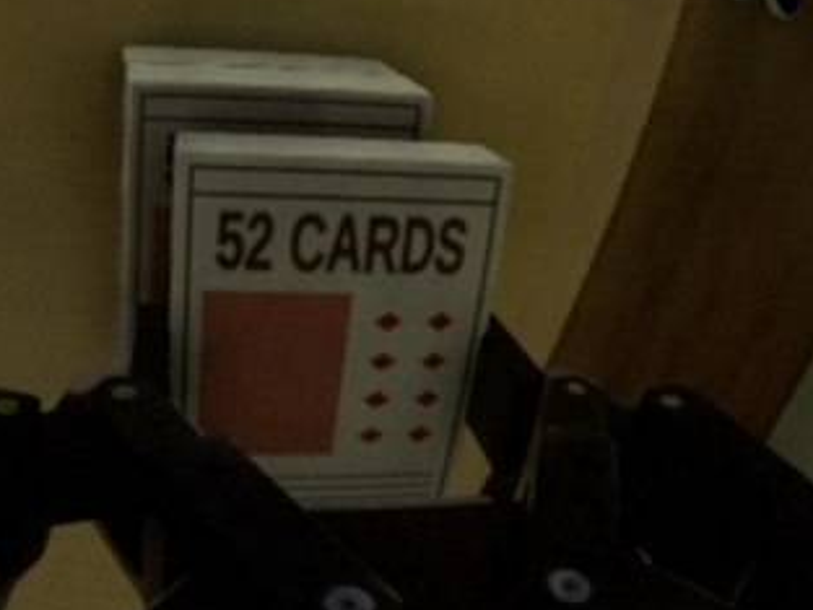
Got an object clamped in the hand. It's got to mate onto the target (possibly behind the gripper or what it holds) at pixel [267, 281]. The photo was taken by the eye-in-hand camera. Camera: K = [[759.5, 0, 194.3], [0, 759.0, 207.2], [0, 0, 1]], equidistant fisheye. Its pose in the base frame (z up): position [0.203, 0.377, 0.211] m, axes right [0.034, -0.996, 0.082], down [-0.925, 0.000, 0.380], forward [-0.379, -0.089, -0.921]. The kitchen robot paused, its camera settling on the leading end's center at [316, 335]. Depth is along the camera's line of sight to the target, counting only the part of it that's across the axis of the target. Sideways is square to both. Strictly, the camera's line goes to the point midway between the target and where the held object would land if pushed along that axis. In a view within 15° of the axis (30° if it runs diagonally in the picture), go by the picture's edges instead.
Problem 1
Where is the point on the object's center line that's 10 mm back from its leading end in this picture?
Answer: [323, 356]
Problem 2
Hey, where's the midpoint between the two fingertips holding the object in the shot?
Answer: [313, 337]
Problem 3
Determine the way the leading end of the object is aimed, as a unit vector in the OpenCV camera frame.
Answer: [-0.01, -0.29, 0.96]
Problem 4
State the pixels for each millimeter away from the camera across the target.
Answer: 3.8
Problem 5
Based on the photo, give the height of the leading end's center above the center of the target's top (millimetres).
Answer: 8.7
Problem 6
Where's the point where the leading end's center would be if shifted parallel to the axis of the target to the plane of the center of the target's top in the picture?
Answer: [308, 316]
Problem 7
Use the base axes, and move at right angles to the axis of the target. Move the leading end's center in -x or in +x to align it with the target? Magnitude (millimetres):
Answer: 9.3 mm +x
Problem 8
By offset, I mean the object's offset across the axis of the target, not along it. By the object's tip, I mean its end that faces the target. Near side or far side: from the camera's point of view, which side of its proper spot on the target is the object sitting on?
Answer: Far side
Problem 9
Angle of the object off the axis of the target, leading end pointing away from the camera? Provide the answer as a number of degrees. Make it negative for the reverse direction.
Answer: 7
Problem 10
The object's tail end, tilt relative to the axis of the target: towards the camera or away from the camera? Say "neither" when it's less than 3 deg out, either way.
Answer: towards
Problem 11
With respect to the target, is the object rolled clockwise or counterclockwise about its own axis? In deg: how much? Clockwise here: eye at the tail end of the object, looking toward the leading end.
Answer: 1 deg counterclockwise
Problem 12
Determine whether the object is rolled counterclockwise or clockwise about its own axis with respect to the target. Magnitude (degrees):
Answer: 1 deg counterclockwise
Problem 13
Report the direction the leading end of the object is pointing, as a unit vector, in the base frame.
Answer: [-0.10, -0.08, -0.99]
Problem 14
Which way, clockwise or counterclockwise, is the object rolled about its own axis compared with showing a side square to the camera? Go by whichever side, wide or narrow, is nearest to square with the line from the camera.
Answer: clockwise
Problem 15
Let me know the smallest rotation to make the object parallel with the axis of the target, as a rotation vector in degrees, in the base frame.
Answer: [5, -6, 0]
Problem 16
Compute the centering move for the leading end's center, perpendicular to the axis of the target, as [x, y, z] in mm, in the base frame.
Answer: [9.3, 10.4, 0.0]
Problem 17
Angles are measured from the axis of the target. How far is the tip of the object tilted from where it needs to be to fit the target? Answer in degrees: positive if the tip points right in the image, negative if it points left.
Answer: +2°
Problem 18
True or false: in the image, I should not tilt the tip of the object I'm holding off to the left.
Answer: False
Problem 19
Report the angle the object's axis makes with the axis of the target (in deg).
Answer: 7
